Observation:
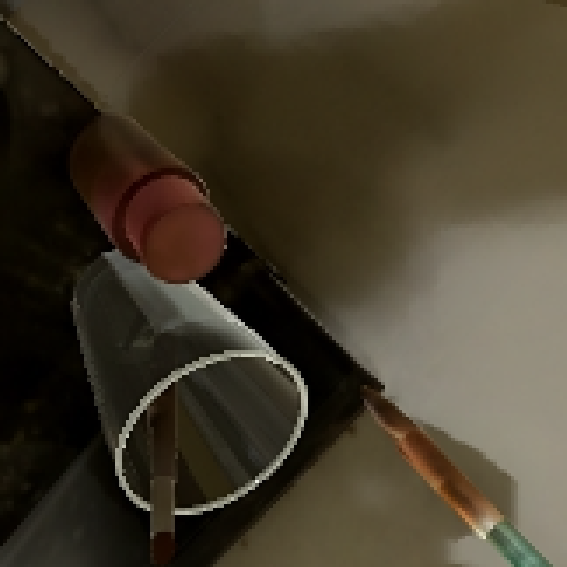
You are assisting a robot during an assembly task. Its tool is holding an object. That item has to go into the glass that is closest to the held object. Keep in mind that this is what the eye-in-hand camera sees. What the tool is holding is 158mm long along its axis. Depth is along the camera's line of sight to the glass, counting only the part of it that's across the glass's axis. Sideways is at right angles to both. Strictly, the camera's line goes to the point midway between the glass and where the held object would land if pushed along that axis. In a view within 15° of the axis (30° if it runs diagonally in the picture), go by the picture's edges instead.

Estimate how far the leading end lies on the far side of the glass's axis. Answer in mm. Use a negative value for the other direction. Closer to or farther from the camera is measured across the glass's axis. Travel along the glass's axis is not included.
-23.5
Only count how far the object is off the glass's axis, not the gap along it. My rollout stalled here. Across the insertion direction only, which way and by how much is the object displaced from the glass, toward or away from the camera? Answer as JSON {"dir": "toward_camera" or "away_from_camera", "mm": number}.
{"dir": "toward_camera", "mm": 23.5}
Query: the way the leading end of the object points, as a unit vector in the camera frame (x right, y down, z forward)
[-0.58, -0.53, 0.62]
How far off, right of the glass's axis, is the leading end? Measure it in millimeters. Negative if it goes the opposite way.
41.9
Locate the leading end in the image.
(364, 388)
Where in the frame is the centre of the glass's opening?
(217, 439)
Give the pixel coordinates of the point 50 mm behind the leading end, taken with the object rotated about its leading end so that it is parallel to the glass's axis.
(493, 517)
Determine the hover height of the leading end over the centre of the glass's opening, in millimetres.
37.8 mm
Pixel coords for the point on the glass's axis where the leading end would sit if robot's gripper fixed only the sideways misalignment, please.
(275, 523)
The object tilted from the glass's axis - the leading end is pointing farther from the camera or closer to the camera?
closer
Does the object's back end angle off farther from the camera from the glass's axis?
yes
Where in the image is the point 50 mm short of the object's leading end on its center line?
(495, 524)
